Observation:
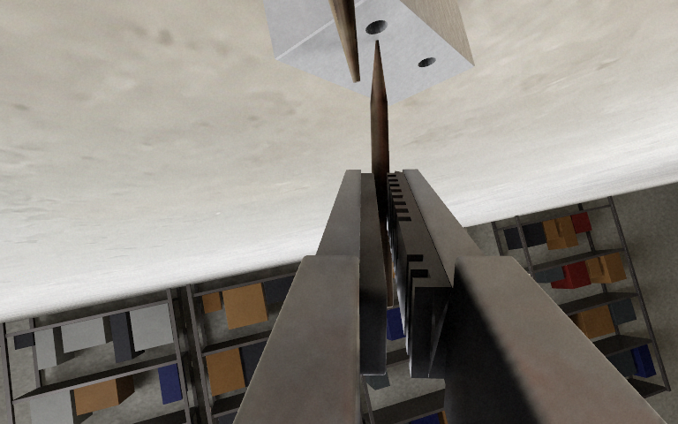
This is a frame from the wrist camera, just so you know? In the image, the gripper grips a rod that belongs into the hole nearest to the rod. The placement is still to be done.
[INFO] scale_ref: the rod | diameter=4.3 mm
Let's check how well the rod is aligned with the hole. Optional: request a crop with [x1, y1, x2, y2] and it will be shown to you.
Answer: [330, 0, 490, 160]
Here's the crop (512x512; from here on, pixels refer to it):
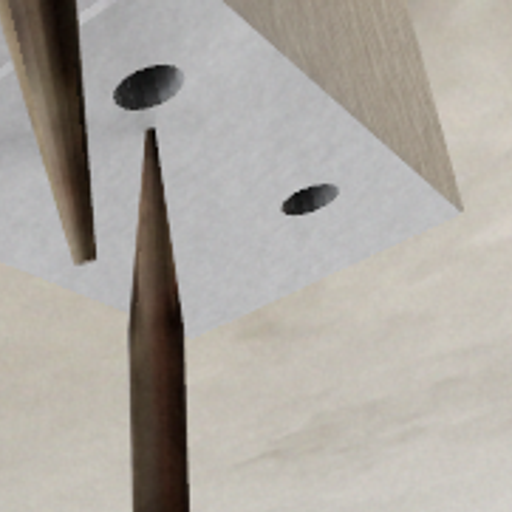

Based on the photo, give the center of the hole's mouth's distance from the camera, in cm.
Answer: 10.3 cm

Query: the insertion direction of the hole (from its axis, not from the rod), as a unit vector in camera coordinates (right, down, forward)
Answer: [-0.21, -0.97, 0.13]

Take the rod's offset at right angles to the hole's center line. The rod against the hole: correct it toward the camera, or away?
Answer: toward the camera

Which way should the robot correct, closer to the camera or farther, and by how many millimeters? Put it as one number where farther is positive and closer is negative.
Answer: -5.0 mm

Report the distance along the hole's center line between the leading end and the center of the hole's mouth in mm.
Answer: 0.4 mm

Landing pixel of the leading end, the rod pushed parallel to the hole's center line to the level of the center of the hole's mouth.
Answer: (149, 125)

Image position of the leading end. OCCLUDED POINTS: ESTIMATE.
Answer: (150, 130)

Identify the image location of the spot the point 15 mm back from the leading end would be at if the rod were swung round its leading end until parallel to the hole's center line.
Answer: (194, 310)

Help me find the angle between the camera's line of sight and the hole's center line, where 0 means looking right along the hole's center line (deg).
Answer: 59.7

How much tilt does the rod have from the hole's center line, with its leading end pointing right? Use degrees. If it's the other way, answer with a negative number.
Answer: 11.4

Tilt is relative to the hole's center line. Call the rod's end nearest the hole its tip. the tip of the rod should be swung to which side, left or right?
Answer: left

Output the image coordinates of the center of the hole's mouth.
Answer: (148, 88)

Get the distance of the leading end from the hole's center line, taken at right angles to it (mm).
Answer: 5.1
